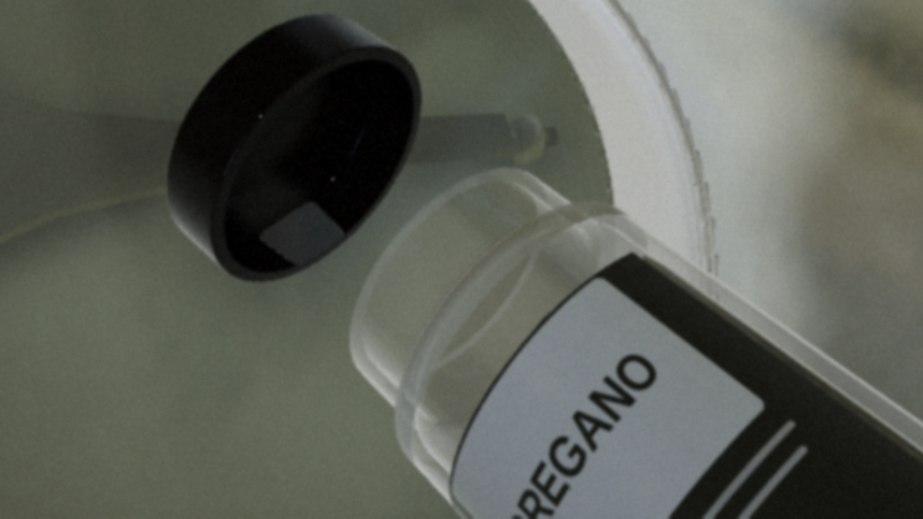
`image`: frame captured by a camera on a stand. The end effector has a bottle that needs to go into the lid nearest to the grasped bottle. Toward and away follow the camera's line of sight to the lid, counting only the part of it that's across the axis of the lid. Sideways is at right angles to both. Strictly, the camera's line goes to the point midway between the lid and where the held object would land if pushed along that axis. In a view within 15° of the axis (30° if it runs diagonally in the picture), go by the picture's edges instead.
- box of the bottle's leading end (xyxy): [349, 167, 547, 383]
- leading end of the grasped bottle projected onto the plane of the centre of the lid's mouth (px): (314, 167)
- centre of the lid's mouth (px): (326, 170)
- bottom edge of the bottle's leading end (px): (371, 379)
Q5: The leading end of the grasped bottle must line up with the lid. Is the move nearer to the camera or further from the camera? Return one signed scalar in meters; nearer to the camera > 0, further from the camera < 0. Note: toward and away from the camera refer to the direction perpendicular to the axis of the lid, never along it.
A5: -0.0033
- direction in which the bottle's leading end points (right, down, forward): [-0.66, -0.52, 0.54]
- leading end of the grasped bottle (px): (455, 279)
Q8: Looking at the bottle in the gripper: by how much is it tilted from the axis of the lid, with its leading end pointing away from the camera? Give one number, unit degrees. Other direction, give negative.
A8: 10
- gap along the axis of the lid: 0.0303 m
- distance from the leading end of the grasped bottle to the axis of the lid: 0.0034 m
